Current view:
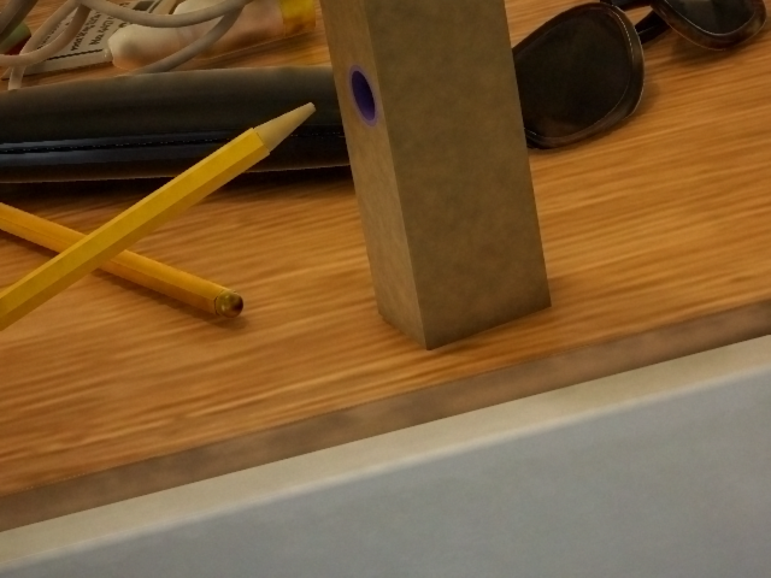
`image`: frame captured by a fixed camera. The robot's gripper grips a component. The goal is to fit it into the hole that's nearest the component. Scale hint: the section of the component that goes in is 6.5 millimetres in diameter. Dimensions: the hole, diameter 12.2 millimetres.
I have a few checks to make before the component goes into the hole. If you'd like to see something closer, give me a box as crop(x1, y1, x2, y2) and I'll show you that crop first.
crop(200, 0, 420, 220)
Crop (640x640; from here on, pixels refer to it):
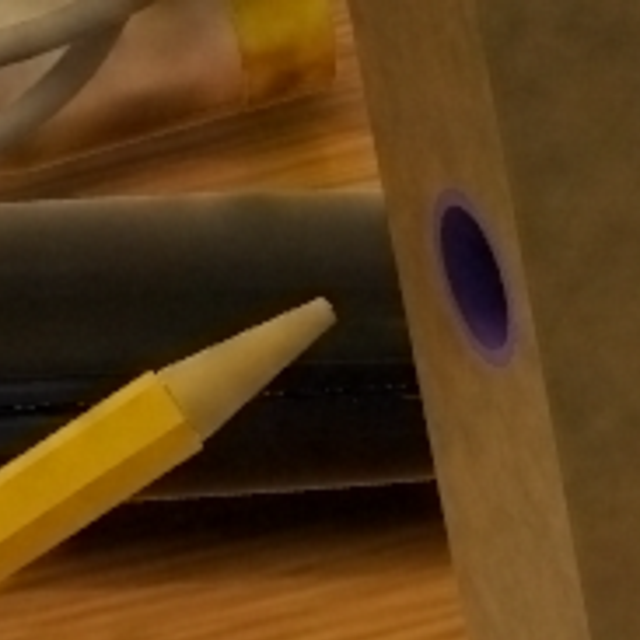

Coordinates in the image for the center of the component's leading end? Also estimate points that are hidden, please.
(330, 308)

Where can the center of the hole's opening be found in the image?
(474, 278)

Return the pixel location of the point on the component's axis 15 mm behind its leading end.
(172, 411)

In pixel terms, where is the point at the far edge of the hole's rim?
(449, 286)

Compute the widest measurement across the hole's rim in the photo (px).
153

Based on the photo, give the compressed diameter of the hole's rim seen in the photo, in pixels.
52

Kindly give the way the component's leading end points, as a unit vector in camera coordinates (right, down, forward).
[0.83, -0.55, 0.04]

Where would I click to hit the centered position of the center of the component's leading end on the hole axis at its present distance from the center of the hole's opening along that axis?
(329, 324)

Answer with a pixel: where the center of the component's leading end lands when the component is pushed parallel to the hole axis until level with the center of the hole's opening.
(475, 261)

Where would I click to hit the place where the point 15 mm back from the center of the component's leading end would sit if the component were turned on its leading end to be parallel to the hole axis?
(158, 362)

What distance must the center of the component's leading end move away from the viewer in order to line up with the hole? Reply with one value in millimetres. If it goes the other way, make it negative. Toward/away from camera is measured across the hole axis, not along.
1.4

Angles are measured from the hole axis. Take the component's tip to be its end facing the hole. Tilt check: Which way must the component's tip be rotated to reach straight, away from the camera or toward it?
The tip must be rotated 15° away from the camera.

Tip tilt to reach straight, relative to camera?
15° away from the camera.

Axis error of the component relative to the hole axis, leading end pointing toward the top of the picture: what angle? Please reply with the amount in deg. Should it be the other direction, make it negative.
15

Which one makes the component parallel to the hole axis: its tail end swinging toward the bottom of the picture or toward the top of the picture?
Up
